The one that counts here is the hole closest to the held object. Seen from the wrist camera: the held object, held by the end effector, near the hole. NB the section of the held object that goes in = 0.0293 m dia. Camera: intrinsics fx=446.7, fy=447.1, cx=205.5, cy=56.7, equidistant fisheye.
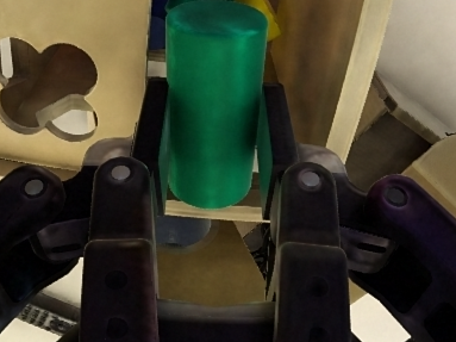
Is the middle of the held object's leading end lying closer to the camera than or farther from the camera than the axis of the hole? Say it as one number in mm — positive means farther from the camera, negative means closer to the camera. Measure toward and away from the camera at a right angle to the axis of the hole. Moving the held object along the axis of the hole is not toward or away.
-15.7

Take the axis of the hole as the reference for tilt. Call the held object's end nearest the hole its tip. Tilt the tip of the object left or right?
Left

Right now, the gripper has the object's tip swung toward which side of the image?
Right

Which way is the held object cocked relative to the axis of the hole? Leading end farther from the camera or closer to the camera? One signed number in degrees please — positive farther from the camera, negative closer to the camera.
0

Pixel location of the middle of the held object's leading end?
[209, 180]

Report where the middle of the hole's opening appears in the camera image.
[174, 218]

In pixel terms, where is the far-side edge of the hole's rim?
[178, 193]

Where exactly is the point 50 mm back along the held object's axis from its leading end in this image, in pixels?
[214, 48]

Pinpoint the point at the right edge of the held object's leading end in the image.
[252, 182]

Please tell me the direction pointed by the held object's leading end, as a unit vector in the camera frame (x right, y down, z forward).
[-0.03, 0.90, 0.44]

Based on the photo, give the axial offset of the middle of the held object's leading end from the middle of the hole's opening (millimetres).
38.4 mm

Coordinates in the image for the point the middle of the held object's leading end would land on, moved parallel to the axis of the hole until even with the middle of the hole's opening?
[198, 249]

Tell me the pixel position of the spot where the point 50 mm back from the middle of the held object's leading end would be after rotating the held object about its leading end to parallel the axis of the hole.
[229, 49]
